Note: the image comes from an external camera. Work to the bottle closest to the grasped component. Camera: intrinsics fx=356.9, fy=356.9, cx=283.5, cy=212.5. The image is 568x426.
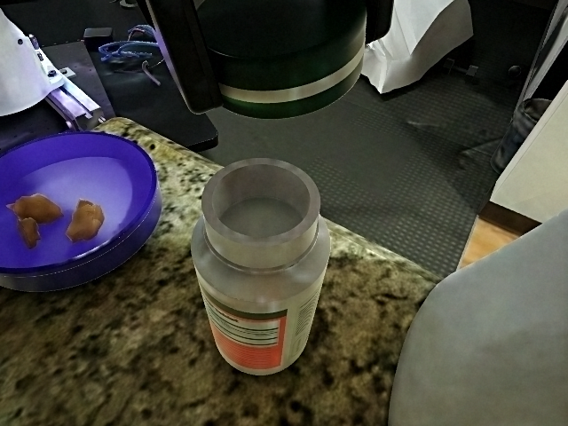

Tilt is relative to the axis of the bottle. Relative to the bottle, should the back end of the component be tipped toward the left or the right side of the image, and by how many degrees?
Toward the right side, 9.3 degrees
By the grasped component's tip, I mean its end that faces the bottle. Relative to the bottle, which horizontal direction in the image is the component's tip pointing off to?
Right
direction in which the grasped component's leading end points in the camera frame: [0.12, 0.55, 0.83]
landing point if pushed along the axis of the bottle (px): [277, 177]
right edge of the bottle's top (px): [320, 198]
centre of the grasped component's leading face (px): [282, 65]
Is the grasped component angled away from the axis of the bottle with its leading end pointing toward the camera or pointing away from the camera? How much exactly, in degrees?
away, 6.5°
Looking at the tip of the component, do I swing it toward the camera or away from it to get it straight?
Toward
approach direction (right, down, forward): [-0.05, 0.64, 0.77]
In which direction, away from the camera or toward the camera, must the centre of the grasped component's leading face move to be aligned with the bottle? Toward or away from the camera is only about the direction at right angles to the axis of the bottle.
toward
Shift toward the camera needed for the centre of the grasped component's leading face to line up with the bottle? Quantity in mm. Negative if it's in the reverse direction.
9
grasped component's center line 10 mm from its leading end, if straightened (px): [284, 23]
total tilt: 11.4°
